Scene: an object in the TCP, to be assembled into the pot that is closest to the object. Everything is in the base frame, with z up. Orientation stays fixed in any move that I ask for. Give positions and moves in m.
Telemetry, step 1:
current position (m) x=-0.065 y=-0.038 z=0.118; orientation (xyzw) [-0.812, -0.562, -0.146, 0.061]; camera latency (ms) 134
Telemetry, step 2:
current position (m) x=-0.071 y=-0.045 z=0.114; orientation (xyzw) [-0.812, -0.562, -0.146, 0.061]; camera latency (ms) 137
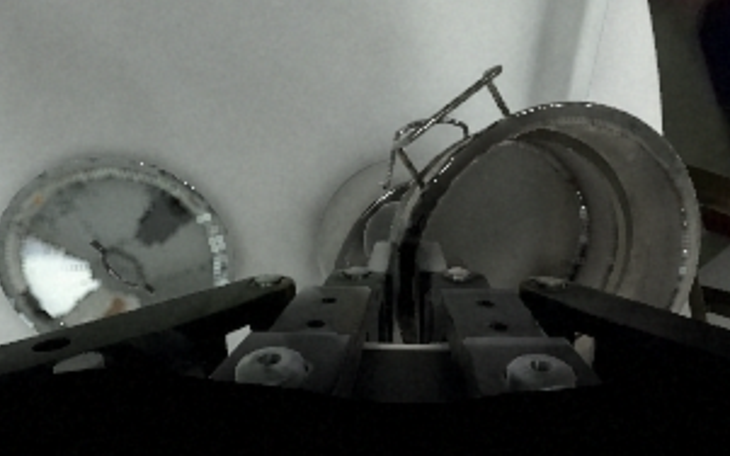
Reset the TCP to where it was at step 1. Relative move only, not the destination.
x=0.006 y=0.007 z=0.004
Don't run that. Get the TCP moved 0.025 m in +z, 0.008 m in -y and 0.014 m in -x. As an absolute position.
x=-0.085 y=-0.053 z=0.139
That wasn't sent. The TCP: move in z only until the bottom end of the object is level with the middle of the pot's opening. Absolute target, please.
x=-0.071 y=-0.045 z=0.104
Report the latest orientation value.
[-0.812, -0.562, -0.146, 0.061]
